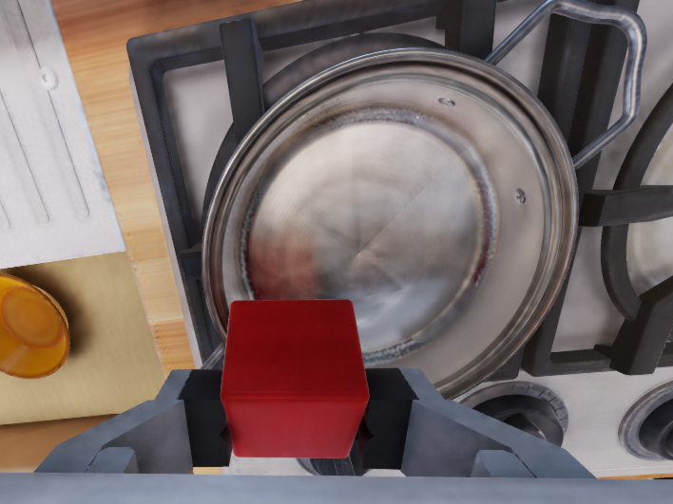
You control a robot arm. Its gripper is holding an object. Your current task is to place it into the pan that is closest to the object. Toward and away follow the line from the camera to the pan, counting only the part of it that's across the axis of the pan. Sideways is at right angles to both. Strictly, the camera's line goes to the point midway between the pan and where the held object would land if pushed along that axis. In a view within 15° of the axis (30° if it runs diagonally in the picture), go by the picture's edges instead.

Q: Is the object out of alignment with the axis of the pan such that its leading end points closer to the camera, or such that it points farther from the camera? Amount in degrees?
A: Closer, 23°

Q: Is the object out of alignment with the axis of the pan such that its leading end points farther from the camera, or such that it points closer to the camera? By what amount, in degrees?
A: Closer, 23°

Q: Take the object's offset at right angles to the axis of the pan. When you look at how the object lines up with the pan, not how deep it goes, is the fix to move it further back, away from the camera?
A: No

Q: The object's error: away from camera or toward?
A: Away from the camera.

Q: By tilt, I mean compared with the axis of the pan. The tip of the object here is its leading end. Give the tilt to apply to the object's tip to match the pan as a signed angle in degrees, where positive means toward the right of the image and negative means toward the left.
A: -8°
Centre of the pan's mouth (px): (378, 276)
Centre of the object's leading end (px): (289, 337)
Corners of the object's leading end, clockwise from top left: (229, 297), (353, 296), (337, 370), (239, 370)
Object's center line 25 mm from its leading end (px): (291, 418)
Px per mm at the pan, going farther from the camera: 3.5
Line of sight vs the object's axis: 48°
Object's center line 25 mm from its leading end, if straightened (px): (291, 385)
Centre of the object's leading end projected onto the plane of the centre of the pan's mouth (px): (289, 323)
